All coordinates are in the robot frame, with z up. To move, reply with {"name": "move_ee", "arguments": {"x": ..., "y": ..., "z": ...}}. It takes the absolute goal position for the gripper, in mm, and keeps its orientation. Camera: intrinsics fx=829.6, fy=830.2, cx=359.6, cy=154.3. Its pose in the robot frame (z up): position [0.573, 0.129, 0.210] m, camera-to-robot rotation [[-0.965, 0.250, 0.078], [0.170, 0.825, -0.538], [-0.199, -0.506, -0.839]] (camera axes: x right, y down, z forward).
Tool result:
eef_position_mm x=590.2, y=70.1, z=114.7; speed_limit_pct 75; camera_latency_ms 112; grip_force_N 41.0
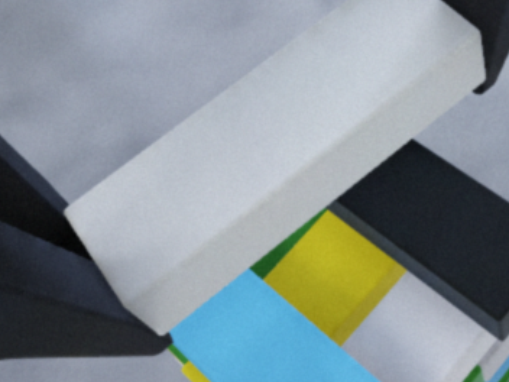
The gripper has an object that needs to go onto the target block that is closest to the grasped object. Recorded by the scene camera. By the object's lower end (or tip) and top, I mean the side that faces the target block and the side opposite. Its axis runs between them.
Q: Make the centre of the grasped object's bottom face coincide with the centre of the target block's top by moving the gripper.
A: {"name": "move_ee", "arguments": {"x": 595.2, "y": 67.9, "z": 76.5}}

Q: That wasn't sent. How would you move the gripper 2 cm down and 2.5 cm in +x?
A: {"name": "move_ee", "arguments": {"x": 615.2, "y": 70.1, "z": 94.7}}
